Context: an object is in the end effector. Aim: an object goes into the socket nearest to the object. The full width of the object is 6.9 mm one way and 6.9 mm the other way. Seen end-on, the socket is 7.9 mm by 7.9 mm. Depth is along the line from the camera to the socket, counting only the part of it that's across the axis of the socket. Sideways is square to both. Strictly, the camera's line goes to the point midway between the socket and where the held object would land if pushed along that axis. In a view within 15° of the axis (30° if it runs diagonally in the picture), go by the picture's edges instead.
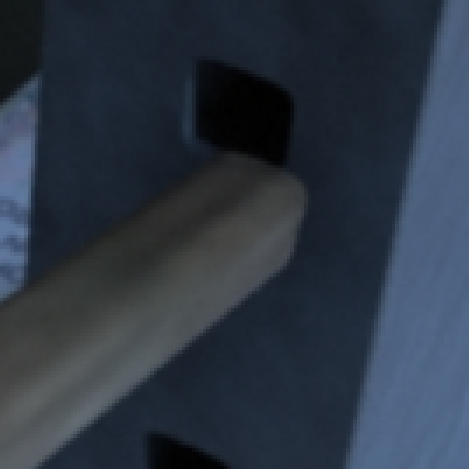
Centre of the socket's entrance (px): x=236, y=118
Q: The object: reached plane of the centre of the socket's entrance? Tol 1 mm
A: No
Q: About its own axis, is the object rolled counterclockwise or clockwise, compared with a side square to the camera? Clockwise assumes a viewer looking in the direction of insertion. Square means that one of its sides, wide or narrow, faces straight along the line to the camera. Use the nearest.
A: Counterclockwise
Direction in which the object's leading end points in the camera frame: [0.47, -0.33, 0.82]
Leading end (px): x=265, y=199
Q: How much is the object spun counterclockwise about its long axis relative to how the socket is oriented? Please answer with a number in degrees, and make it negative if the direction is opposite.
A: -1.7
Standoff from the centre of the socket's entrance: 4.6 mm
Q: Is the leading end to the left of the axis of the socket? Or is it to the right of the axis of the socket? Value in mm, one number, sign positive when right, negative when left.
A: +5.0
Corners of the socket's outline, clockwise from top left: x=191, y=50, x=297, y=90, x=281, y=185, x=179, y=145
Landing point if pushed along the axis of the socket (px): x=295, y=165
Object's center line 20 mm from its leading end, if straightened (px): x=120, y=370
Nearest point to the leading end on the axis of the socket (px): x=206, y=152
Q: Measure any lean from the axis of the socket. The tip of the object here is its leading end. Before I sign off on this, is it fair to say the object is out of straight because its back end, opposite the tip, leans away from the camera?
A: No
